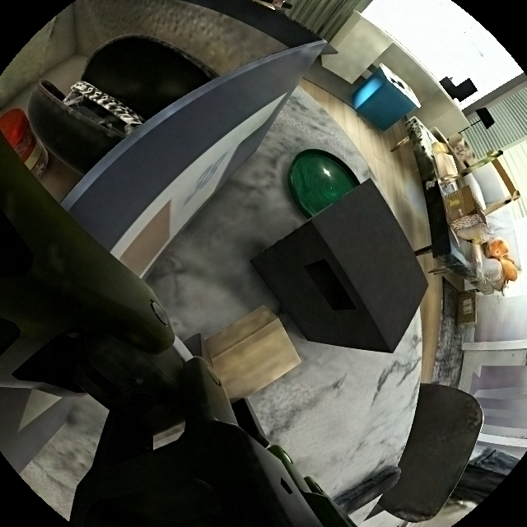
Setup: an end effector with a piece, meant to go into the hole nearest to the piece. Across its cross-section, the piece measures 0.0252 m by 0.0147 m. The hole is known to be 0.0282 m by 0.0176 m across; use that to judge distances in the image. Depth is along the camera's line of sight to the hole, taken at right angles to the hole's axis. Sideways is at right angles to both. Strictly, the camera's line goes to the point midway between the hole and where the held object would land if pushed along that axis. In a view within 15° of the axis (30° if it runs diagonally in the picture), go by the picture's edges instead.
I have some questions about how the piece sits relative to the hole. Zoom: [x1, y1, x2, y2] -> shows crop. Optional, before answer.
[190, 190, 420, 420]
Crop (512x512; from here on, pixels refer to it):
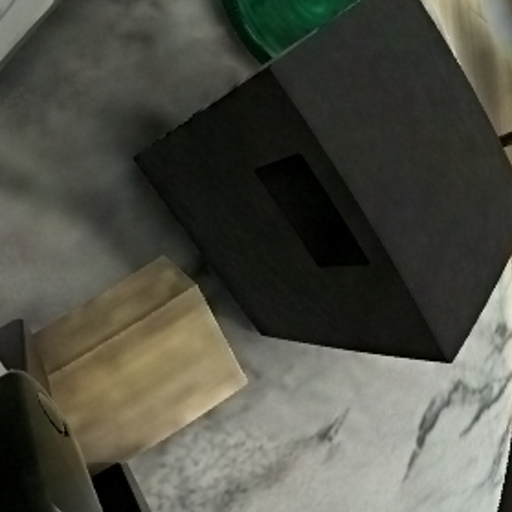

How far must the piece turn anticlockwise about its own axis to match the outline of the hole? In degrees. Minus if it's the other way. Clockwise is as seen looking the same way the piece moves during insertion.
18

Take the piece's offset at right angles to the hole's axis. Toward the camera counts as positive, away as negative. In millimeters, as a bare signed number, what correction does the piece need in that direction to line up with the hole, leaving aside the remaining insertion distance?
-2

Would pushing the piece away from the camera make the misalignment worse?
No

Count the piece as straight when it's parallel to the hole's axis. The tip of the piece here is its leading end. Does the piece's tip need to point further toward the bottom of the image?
No

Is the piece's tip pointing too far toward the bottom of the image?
Yes

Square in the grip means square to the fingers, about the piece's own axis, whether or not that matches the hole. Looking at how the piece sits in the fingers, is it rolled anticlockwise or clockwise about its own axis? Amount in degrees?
clockwise, 11°

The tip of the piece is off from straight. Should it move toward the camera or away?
away

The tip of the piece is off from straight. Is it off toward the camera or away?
toward
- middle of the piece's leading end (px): (206, 320)
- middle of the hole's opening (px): (310, 215)
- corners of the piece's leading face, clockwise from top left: (163, 253), (197, 283), (249, 383), (214, 347)
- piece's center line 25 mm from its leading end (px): (89, 393)
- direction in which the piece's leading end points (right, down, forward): [0.84, -0.49, 0.24]
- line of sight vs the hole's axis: 57°
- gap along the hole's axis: 33 mm
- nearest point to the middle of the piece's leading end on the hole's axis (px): (203, 320)
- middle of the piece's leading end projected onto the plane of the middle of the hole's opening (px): (315, 213)
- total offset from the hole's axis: 2 mm
